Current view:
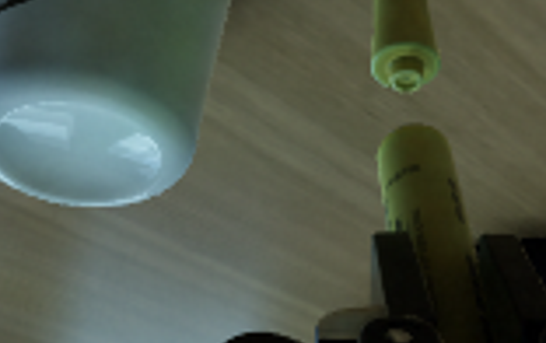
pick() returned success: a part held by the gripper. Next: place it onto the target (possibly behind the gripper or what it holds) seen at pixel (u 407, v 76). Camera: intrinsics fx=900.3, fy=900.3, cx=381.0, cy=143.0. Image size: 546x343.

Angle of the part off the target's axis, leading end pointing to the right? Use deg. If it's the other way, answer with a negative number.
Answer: -3.1
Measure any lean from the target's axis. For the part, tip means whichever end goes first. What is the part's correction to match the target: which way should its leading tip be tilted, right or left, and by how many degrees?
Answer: Right, 3.1 degrees
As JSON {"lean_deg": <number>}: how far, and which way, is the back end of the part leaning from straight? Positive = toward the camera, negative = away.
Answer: {"lean_deg": 21.9}
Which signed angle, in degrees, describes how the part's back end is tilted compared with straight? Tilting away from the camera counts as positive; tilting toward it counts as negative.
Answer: -21.9°
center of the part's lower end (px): (413, 153)
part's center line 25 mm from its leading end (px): (425, 212)
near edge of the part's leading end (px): (410, 121)
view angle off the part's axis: 32.4°
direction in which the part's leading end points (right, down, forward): [-0.07, -0.52, 0.85]
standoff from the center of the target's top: 2.45 cm
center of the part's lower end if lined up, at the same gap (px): (413, 152)
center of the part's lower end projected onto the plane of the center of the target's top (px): (407, 77)
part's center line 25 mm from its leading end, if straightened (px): (421, 241)
